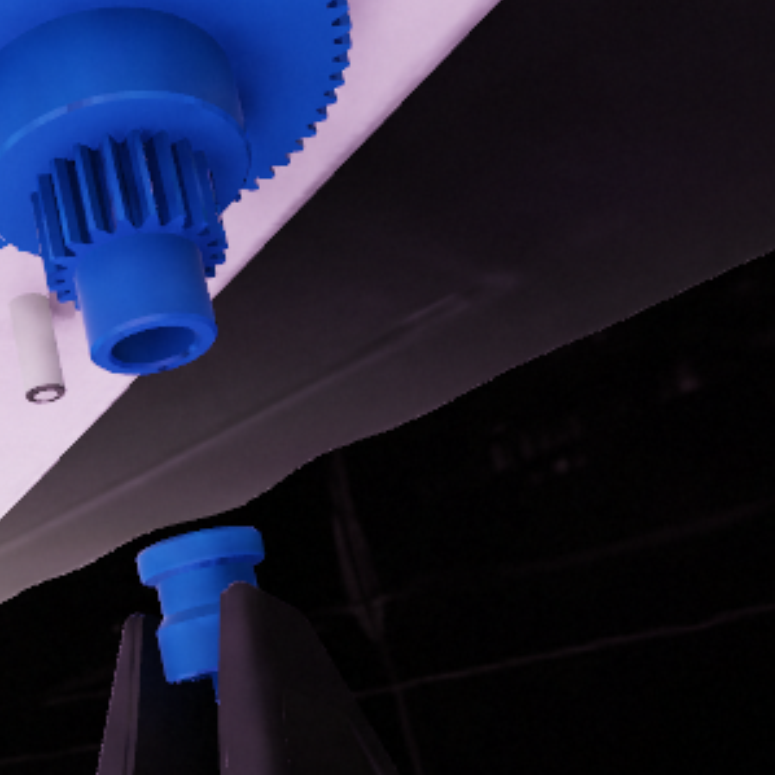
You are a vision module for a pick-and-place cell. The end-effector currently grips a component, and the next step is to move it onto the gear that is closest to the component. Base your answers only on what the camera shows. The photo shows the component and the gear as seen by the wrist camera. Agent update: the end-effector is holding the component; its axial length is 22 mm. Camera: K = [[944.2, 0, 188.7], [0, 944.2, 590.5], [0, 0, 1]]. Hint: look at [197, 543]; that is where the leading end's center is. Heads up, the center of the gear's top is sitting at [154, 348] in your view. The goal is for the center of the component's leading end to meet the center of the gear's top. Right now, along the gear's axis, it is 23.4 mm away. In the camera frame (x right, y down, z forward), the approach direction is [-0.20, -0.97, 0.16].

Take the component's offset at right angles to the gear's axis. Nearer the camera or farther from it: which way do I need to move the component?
Nearer the camera.

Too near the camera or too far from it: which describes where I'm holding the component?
Too far from it.

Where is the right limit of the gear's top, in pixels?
[219, 334]

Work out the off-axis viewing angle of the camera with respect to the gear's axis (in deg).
66

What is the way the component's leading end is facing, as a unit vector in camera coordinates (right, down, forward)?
[-0.21, -0.97, 0.14]

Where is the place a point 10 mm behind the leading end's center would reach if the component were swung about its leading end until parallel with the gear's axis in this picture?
[215, 628]

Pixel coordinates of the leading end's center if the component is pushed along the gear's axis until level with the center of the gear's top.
[157, 354]

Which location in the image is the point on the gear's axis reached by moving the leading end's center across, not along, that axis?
[195, 540]
